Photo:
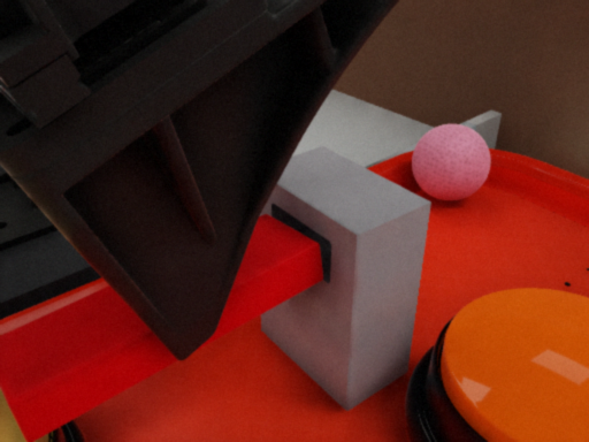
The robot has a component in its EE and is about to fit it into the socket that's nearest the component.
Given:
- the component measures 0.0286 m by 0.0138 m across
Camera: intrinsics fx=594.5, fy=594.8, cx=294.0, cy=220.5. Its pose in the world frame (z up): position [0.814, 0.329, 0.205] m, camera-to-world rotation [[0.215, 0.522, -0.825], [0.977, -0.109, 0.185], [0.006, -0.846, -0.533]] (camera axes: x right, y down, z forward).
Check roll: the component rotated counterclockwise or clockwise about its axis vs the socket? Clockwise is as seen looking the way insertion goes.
counterclockwise
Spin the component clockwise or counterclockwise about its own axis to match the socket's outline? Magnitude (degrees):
clockwise, 6°
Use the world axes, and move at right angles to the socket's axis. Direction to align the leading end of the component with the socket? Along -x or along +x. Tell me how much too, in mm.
+x, 0.4 mm
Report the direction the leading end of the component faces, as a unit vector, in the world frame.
[-0.43, 0.90, 0.07]
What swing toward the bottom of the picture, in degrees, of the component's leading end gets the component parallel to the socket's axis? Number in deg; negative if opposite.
3
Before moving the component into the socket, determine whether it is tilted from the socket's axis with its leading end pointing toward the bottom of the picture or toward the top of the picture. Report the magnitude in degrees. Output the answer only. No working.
up, 3°
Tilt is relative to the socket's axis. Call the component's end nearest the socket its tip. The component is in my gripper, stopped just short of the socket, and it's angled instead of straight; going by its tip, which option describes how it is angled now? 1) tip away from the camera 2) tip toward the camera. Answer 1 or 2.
2
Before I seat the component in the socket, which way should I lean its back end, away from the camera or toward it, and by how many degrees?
Toward the camera, by 3 degrees.
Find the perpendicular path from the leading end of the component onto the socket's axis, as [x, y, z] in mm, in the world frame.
[0.4, 0.2, 0.6]
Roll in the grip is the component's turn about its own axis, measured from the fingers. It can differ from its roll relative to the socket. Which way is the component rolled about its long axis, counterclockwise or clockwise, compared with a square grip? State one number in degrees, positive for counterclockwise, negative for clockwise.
7
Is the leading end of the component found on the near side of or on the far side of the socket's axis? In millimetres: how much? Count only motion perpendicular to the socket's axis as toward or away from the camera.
far side, 0.7 mm
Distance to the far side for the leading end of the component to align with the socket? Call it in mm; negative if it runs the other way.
-0.7
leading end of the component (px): (294, 244)
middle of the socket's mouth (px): (299, 242)
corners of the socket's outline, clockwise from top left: (271, 201), (331, 242), (330, 284), (272, 241)
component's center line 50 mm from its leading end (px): (152, 317)
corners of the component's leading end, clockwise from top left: (266, 211), (321, 242), (325, 280), (272, 247)
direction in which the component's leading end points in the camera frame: [0.79, -0.38, 0.48]
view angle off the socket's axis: 59°
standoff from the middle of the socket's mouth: 1.6 mm
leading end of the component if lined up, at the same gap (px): (295, 243)
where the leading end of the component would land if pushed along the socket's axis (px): (298, 243)
